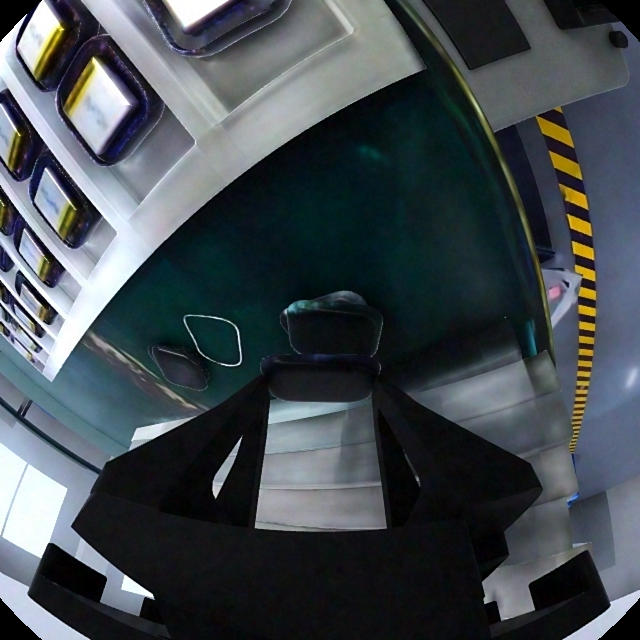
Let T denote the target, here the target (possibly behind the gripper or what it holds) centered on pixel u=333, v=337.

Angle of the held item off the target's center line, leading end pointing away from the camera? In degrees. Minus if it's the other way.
-7.3
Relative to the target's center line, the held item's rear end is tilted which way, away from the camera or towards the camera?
away
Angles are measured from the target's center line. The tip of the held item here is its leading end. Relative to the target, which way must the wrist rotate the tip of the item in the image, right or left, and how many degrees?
Right, 6.5 degrees
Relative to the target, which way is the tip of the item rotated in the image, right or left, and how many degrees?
Left, 6.5 degrees
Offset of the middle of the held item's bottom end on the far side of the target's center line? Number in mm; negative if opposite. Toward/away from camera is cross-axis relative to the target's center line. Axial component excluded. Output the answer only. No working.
-6.1
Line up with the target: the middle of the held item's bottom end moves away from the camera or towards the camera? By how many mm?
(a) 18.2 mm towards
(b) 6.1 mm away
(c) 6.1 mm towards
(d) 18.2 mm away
b
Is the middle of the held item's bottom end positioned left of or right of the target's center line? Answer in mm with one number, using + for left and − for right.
+2.8
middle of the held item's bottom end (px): (320, 379)
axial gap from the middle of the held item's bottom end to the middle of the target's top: 29.2 mm
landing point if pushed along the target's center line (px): (328, 328)
